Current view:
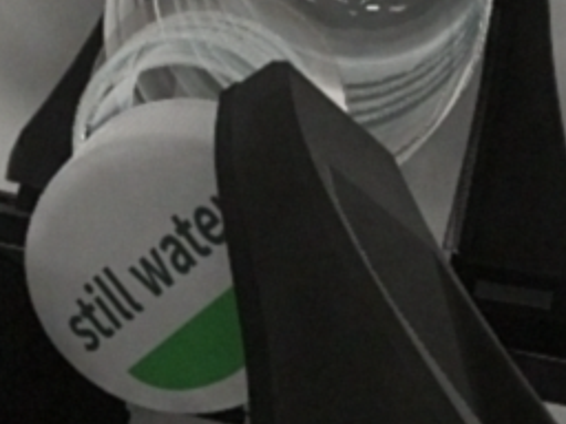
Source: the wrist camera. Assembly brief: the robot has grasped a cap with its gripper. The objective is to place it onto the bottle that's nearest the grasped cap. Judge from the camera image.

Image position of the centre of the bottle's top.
(178, 164)

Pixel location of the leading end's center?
(194, 237)

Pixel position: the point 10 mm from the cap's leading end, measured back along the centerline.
(170, 276)

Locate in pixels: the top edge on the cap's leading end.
(199, 98)

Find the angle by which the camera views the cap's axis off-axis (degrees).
27

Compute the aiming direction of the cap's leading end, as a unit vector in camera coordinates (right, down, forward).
[0.31, -0.41, 0.86]

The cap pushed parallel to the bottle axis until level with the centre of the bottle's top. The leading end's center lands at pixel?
(203, 223)

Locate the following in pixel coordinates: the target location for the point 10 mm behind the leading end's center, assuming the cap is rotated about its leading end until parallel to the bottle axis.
(170, 275)

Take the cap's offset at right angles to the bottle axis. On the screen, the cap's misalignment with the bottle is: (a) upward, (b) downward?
(b) downward

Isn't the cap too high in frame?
No

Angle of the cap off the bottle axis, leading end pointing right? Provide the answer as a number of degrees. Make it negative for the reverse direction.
0
